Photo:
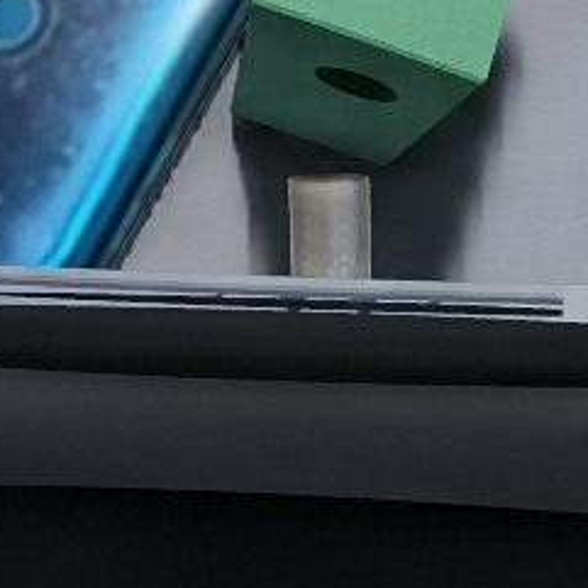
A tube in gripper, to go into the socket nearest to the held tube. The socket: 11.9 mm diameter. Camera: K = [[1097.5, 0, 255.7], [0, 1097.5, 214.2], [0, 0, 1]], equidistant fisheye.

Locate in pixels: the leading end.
(329, 178)
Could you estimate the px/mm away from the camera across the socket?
1.9
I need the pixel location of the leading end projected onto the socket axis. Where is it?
(325, 176)
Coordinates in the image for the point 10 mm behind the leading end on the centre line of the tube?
(330, 252)
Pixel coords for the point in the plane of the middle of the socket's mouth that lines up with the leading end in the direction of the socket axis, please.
(359, 86)
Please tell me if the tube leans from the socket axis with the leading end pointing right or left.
left
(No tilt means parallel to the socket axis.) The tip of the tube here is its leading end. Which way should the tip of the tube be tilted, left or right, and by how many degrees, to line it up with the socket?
Right, 20 degrees
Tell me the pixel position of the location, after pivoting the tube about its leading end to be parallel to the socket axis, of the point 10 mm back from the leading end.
(305, 248)
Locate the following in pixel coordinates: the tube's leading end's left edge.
(288, 179)
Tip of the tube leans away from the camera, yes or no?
No
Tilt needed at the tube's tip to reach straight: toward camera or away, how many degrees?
Away, 3°
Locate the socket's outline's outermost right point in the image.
(397, 98)
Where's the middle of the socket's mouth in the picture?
(355, 84)
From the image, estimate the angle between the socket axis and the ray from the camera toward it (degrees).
75
